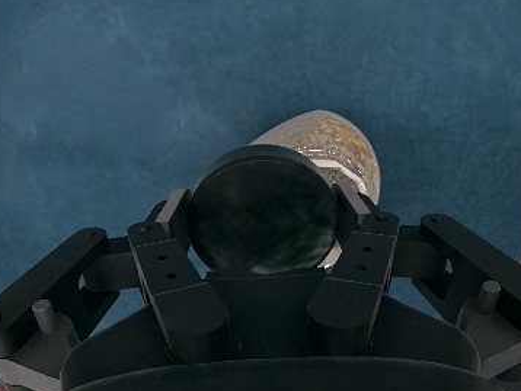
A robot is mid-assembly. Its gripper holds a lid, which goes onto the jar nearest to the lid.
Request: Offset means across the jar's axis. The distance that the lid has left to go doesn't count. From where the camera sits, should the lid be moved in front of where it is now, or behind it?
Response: behind

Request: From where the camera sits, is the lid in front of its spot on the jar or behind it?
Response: in front

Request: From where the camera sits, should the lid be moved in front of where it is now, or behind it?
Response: behind

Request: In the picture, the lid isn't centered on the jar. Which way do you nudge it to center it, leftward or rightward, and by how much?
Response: Rightward, 23.1 mm

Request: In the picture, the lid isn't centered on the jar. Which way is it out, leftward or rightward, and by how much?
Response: Leftward, 23.1 mm

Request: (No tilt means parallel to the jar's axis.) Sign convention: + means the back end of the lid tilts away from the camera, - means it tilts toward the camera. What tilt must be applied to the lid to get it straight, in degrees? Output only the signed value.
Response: -5

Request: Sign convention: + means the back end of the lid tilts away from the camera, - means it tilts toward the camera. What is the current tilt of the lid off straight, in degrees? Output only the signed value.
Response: +5

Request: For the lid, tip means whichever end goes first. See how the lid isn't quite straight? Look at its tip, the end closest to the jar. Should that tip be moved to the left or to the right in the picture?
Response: Left

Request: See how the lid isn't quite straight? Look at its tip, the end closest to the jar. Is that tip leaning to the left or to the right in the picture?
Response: Right
